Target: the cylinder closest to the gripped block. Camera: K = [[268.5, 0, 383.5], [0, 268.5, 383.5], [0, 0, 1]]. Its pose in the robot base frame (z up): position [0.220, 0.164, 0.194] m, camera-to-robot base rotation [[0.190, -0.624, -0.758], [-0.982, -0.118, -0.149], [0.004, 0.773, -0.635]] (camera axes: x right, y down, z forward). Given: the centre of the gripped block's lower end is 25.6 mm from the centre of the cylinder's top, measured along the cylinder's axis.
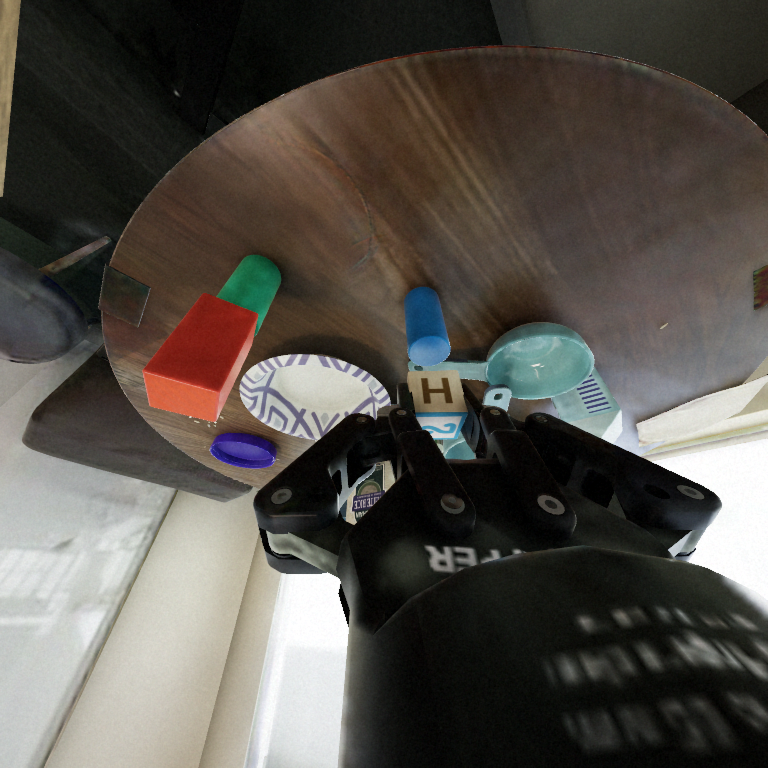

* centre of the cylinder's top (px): [429, 352]
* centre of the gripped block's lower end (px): [429, 385]
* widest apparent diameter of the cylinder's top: 43 px
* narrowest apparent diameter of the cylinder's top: 30 px
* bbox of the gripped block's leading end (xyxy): [405, 369, 458, 399]
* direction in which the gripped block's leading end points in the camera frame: [-0.01, -0.78, 0.63]
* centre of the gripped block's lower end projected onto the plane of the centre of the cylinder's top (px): [425, 356]

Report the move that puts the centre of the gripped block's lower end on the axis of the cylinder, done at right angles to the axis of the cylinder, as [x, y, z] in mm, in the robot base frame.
[4.1, -1.1, 0.0]

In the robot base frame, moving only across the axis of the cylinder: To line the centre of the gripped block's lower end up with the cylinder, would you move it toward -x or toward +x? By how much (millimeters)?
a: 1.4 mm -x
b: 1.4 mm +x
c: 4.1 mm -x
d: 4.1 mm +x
d

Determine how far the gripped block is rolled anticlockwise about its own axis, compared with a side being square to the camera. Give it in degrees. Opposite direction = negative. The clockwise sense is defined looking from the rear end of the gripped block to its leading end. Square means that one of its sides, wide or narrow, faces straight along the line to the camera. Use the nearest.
-11.3

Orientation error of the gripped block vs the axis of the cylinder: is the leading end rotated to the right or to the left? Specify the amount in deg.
0.2° left

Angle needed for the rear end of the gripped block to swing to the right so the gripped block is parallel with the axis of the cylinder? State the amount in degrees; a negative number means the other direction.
-0.2

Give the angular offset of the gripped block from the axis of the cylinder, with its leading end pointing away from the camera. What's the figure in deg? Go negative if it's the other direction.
-0.7

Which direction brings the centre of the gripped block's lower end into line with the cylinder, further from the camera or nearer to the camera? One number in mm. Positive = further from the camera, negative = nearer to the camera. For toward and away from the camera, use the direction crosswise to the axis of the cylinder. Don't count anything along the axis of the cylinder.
-3.3

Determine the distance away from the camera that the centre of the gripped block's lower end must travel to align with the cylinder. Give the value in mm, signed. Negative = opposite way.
-3.3

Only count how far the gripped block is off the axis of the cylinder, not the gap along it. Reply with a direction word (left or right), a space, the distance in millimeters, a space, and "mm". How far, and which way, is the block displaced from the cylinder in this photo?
left 2.7 mm

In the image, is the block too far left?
Yes

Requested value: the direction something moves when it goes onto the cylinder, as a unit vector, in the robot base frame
[0.00, 0.00, -1.00]
